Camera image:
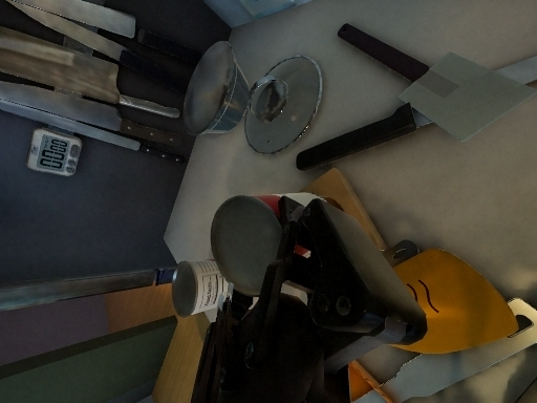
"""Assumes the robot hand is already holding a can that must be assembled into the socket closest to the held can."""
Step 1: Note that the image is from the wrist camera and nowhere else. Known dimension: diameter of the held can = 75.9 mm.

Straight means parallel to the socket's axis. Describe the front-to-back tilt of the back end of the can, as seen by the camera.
Leaning toward the camera
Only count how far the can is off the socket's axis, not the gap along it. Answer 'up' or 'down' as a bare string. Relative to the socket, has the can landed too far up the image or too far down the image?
up
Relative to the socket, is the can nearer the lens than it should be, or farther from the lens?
Farther
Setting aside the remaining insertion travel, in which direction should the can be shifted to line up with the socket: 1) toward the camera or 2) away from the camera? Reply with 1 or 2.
1
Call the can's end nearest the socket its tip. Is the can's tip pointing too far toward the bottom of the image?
No
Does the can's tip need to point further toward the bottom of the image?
Yes
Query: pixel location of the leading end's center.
(305, 223)
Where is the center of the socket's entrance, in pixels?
(316, 225)
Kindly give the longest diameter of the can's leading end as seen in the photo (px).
64 px
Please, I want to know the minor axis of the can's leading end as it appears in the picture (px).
57 px
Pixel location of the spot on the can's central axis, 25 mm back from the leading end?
(295, 226)
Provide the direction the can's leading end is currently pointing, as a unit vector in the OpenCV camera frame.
[0.57, -0.07, 0.82]
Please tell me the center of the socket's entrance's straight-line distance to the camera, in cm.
25.2 cm
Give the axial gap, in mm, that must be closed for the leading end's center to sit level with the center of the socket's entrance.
Can't tell exactly at this size: probably 8 to 34 mm. A closer look would settle it.
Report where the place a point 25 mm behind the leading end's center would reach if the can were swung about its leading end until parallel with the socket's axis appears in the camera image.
(293, 221)
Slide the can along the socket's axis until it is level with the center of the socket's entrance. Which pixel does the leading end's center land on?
(311, 223)
